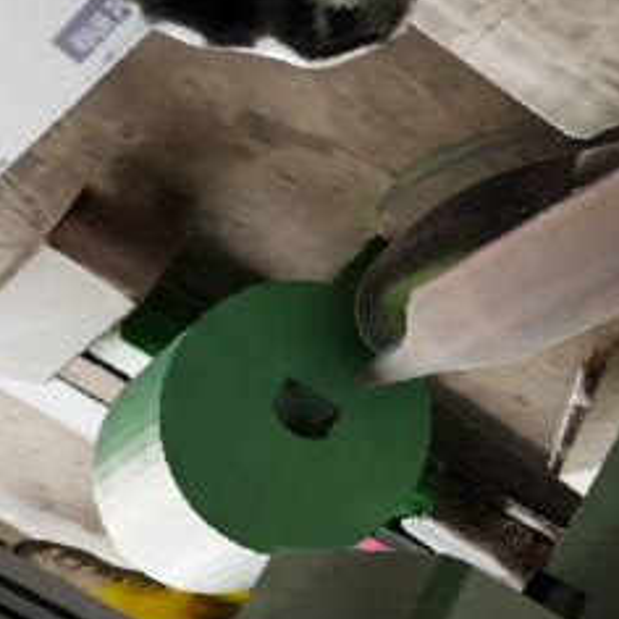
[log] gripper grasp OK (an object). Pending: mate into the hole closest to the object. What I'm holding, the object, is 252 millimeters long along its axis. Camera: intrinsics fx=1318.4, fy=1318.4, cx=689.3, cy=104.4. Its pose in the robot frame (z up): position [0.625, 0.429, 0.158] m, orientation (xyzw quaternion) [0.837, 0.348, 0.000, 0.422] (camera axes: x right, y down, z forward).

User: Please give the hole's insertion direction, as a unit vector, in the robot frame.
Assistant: [0.00, -1.00, 0.00]
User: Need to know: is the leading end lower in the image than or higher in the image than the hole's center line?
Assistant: higher
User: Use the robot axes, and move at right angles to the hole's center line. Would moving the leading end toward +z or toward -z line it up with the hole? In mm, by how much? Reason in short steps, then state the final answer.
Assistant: Move to the right ≈ -3.9 mm, along [0.93, 0.00, -0.36]
Move toward the bottom of the picture ≈ 2.6 mm, along [0.36, 0.00, 0.93]
z: -3.9 × -0.36 + 2.6 × 0.93 = 3.8 mm
Final answer: +z, 3.8 mm
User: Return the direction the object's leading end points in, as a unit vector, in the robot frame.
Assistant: [-0.02, -1.00, -0.08]
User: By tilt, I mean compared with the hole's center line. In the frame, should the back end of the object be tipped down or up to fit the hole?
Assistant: up
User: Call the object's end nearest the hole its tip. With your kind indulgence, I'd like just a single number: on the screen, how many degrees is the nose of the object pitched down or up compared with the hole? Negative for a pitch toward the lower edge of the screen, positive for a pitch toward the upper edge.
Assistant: +5°
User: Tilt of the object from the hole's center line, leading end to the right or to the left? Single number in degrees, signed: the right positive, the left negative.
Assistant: +1
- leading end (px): [357, 382]
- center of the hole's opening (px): [304, 412]
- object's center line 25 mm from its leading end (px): [407, 359]
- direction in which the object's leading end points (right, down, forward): [-0.57, 0.33, 0.75]
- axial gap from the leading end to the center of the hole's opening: 18.3 mm
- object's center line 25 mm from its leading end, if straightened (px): [410, 349]
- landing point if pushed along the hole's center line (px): [323, 403]
